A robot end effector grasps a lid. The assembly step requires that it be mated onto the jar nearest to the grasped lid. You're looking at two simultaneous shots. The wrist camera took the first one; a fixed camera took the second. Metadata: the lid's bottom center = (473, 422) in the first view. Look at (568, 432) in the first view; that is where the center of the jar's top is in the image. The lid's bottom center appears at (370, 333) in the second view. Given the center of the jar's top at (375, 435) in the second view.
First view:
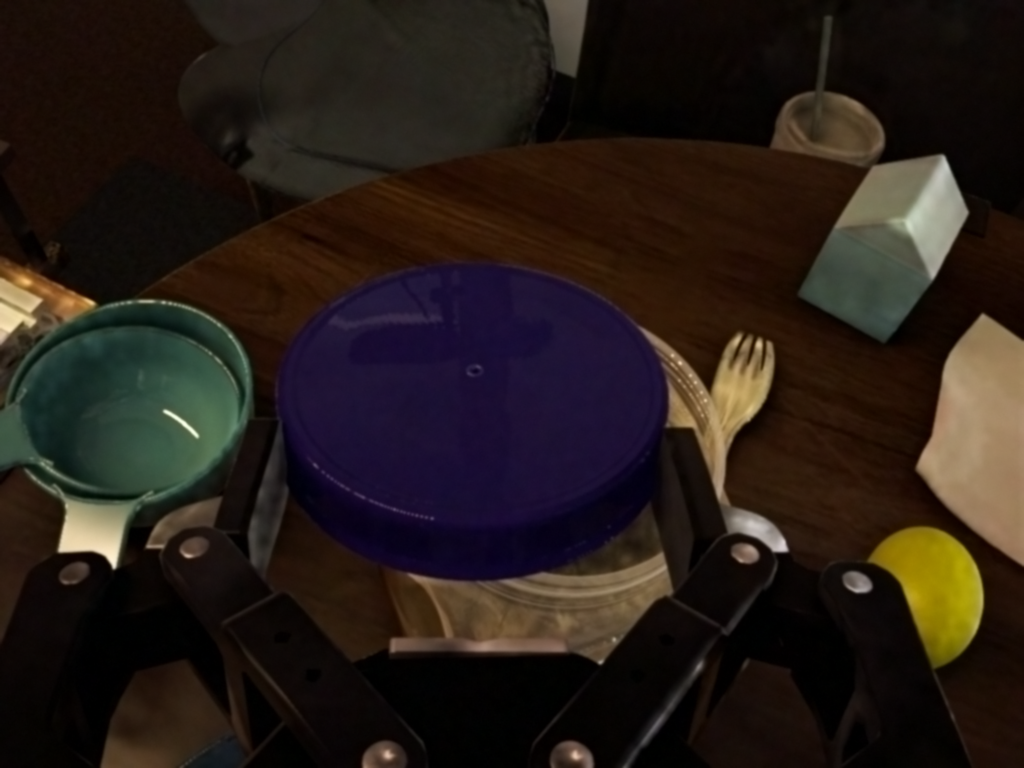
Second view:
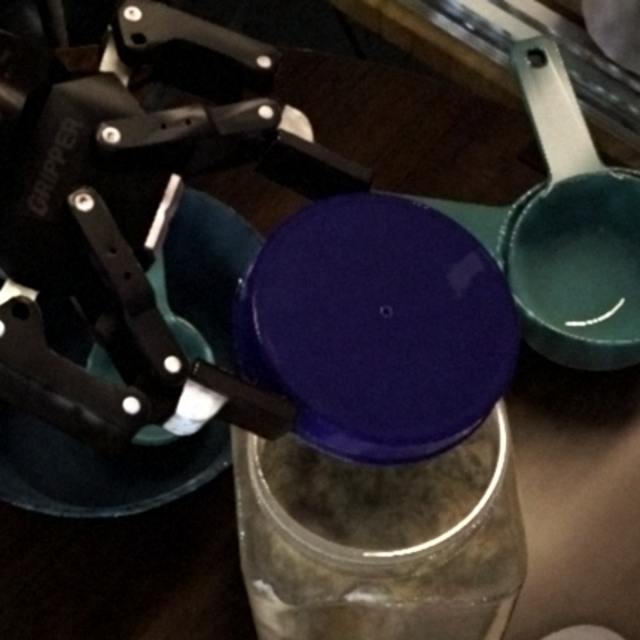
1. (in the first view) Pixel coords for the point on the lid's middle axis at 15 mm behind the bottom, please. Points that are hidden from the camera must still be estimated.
(474, 376)

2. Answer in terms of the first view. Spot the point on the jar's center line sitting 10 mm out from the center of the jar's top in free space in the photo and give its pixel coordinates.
(573, 414)

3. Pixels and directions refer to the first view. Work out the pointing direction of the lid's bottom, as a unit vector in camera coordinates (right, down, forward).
[-0.05, 0.74, 0.67]

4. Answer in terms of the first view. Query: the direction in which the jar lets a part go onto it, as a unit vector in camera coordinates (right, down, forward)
[-0.08, 0.51, 0.85]

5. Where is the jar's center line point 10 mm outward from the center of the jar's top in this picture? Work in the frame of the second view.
(376, 423)

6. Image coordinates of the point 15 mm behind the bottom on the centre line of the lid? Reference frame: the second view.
(384, 314)

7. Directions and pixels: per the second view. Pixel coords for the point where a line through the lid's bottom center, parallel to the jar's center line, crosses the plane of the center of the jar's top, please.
(369, 363)

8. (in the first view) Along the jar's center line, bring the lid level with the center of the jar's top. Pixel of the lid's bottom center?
(470, 460)

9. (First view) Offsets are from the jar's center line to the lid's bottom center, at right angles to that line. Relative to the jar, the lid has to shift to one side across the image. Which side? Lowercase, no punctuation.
right

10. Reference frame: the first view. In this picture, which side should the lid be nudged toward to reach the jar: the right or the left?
It should be nudged toward the right.

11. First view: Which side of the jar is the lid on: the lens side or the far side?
the lens side

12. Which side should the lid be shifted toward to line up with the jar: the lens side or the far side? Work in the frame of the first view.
the far side

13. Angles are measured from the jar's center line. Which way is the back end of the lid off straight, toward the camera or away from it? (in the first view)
Away from the camera, by 16°.

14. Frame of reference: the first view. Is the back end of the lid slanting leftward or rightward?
It slants leftward.

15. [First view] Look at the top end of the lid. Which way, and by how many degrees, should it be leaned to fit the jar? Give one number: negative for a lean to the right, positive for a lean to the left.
-4°

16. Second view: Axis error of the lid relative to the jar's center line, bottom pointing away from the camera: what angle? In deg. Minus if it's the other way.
2

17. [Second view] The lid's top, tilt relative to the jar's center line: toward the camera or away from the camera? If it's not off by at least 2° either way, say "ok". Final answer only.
Toward
